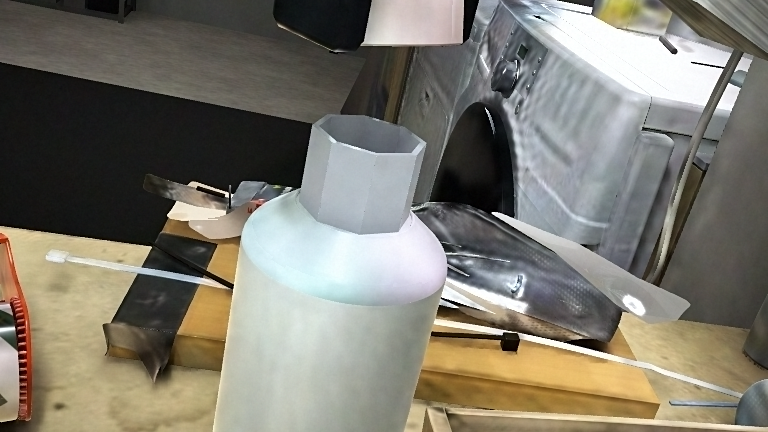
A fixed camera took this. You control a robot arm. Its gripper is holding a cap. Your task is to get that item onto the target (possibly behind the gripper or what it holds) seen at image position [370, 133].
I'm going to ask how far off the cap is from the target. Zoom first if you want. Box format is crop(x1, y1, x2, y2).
crop(240, 0, 510, 270)
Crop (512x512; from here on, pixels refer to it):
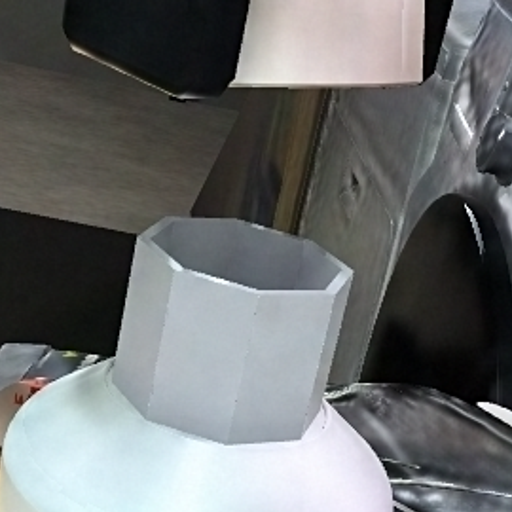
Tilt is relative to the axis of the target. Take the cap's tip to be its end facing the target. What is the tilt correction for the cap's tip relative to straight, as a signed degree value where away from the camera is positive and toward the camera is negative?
+10°
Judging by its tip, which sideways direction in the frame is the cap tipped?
Right
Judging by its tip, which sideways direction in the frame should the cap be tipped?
Left
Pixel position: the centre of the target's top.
(246, 253)
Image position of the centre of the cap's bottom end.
(281, 82)
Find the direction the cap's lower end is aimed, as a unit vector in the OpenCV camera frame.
[-0.01, 0.97, 0.25]
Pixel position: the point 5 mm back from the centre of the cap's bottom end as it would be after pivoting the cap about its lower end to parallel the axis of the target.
(290, 39)
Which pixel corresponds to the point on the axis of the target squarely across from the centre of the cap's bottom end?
(283, 81)
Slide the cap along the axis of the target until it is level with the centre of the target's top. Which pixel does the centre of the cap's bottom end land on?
(245, 254)
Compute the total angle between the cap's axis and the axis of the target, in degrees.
15 degrees
